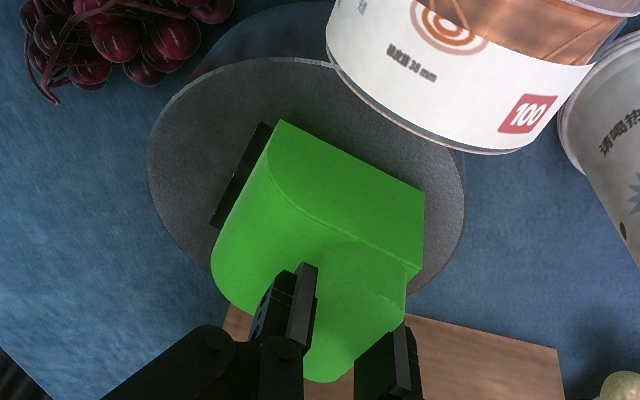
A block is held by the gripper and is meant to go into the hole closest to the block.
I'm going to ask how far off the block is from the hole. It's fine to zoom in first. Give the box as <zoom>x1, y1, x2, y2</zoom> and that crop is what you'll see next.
<zoom>220, 10, 600, 390</zoom>
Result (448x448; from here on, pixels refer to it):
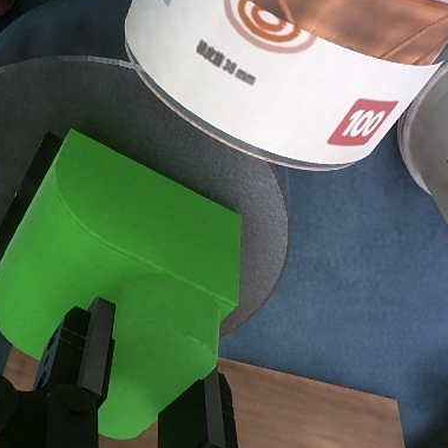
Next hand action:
Shift the block 6.9 mm left and 6.7 mm farther from the camera. Then slide it straight in.
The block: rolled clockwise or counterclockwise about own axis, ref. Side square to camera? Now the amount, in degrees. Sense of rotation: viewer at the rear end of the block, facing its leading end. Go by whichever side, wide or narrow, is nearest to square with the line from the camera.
clockwise, 16°
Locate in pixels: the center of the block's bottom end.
[116, 233]
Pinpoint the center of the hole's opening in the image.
[94, 236]
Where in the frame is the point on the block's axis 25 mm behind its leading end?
[102, 285]
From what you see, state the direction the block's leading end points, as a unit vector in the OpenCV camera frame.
[0.17, -0.65, 0.74]
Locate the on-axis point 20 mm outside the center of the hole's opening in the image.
[82, 275]
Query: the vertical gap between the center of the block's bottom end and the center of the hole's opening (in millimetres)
2.7 mm
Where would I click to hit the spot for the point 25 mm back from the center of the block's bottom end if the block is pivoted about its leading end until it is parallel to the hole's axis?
[102, 284]
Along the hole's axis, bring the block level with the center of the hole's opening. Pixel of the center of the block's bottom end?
[117, 228]
